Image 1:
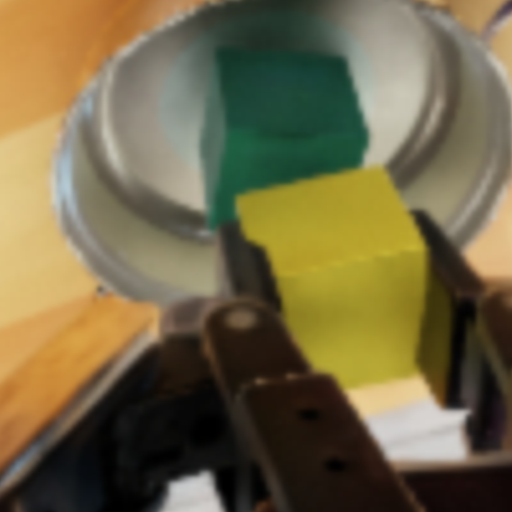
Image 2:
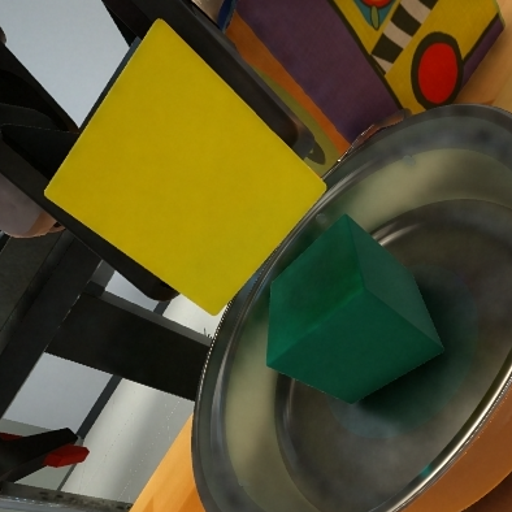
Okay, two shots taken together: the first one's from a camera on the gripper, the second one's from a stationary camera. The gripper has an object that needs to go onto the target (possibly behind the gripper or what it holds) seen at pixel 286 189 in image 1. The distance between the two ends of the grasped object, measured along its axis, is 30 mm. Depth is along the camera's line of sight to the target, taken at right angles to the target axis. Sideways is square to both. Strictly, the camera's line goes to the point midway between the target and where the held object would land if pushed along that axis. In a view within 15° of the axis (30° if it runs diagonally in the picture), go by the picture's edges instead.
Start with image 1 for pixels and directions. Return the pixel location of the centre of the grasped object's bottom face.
[317, 239]

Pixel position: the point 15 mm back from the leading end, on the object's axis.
[332, 282]

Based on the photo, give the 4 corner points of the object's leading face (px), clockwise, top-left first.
[234, 194], [381, 161], [393, 280], [258, 309]

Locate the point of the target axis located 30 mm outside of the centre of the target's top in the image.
[308, 298]

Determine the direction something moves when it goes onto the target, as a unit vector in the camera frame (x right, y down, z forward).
[-0.06, -0.74, 0.67]

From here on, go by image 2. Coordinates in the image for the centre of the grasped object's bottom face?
[271, 241]

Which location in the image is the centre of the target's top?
[306, 285]

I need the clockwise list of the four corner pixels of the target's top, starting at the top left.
[269, 283], [344, 210], [364, 288], [263, 367]

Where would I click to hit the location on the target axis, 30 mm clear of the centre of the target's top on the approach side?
[185, 204]

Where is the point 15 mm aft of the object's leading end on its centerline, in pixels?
[209, 187]

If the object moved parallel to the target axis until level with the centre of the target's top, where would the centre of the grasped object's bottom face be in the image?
[320, 275]

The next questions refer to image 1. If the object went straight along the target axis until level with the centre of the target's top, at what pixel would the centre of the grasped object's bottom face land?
[306, 193]

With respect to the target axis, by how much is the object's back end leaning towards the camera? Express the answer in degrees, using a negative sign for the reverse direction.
13.2

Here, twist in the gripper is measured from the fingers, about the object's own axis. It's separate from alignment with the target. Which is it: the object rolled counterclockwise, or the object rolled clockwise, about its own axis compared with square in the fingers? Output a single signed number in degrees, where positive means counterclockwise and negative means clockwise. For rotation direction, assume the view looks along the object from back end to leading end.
10.5

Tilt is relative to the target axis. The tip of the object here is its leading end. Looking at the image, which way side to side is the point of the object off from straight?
Left

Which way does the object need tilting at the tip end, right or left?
Right

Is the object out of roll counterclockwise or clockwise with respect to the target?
Counterclockwise

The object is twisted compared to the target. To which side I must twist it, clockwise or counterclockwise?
Clockwise

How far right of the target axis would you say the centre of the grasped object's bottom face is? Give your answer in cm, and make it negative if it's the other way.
0.4

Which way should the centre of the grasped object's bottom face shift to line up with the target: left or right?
Left

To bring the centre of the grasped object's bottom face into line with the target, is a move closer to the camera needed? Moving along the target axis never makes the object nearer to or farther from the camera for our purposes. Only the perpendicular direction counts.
Yes

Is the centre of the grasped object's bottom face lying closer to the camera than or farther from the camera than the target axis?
Farther

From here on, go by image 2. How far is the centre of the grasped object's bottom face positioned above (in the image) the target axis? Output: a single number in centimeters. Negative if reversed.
0.4

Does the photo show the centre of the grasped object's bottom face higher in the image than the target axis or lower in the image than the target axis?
Higher
